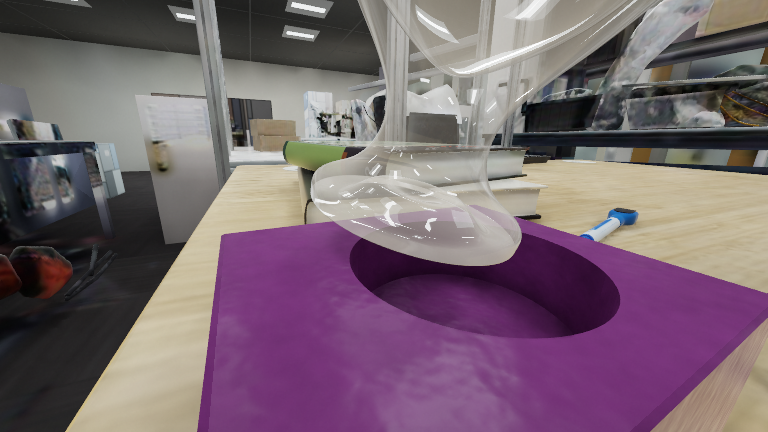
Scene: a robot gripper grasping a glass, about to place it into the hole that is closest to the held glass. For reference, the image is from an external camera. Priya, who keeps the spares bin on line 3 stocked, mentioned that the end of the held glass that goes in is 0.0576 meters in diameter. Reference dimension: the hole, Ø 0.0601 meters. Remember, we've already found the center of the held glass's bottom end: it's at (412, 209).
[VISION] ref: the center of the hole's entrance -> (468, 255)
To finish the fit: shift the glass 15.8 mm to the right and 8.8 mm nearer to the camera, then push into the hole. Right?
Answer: Not yet. Swing the glass's top 14° to the left and 2° further from the camera, pivoting on its lower end. Then make that move, and guide it straight in.
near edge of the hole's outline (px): (482, 334)
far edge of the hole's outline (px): (462, 221)
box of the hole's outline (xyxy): [350, 221, 619, 338]
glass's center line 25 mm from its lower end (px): (440, 120)
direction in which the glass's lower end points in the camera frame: [-0.25, 0.90, 0.35]
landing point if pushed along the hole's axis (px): (410, 237)
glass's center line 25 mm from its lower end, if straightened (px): (417, 116)
